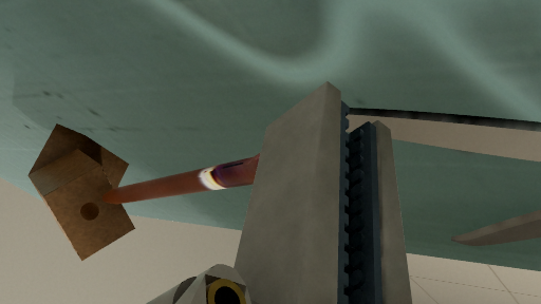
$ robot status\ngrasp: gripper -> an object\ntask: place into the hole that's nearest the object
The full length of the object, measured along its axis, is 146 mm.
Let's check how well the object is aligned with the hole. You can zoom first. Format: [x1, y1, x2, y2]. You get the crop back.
[50, 130, 160, 240]
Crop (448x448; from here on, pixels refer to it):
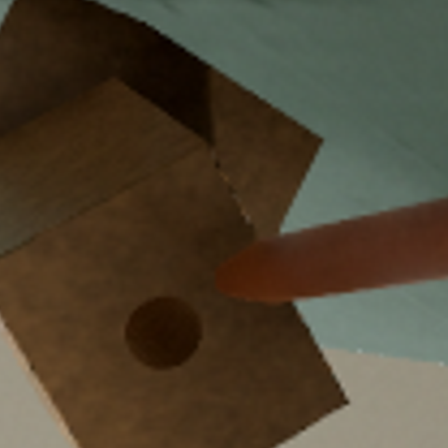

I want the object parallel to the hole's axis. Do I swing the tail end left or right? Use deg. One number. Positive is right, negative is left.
-6.4

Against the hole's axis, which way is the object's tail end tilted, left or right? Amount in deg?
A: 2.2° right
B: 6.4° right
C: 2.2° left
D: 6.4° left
B
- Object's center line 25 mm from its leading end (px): (318, 260)

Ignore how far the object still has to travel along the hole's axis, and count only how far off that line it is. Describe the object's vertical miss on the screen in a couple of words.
Too far up

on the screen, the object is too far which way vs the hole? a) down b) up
b
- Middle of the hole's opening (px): (163, 332)
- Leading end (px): (230, 278)
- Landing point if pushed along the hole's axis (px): (225, 273)

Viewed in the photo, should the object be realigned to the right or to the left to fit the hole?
Left

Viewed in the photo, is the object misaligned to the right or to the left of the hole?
Right
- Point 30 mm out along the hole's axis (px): (235, 408)
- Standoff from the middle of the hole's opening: 2.3 mm

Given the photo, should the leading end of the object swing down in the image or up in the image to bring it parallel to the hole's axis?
Up

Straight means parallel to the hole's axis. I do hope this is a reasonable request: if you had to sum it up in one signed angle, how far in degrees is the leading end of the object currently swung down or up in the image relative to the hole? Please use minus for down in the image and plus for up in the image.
-15.3°
